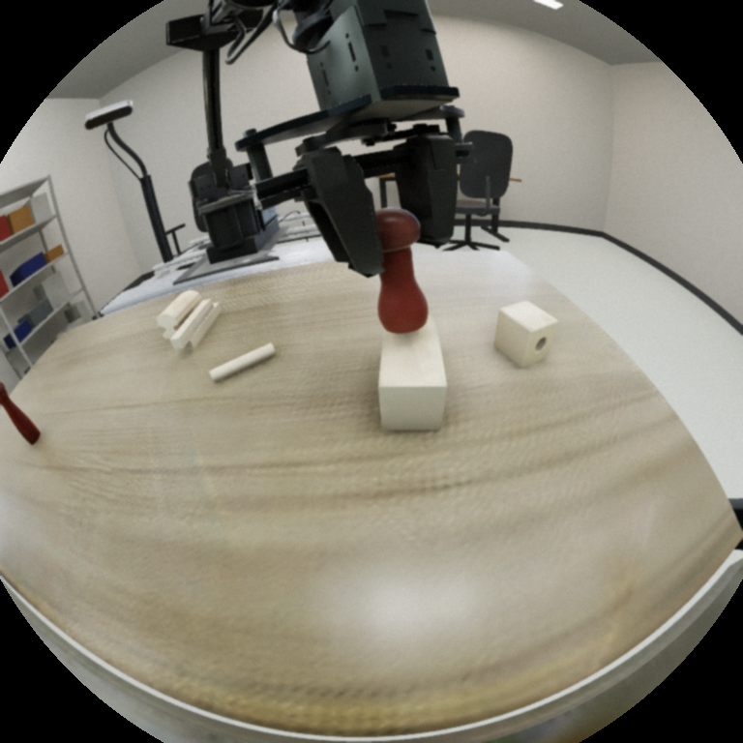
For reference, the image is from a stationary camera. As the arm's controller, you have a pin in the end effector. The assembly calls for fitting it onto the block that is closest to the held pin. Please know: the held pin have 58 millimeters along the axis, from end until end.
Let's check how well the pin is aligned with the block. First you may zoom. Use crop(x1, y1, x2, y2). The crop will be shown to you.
crop(260, 170, 580, 490)
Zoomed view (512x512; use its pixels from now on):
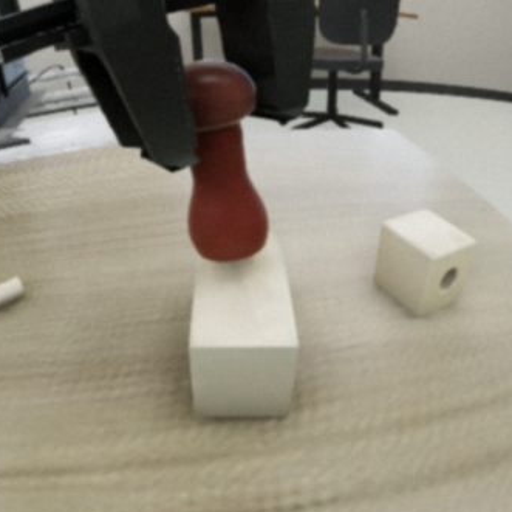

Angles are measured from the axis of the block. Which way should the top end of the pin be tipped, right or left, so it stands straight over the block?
It should be tipped right.

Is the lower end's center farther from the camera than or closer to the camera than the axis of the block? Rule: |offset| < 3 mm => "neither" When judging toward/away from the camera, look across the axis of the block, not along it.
farther

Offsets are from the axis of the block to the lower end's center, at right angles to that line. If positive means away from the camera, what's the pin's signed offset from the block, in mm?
+9.2 mm
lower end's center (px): (231, 243)
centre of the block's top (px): (241, 279)
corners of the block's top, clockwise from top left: (198, 232), (279, 231), (299, 346), (187, 346)
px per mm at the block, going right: 3.2
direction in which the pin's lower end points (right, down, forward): [0.20, 0.77, 0.61]
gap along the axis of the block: 7.5 mm
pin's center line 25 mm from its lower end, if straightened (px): (229, 170)
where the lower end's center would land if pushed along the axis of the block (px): (231, 263)
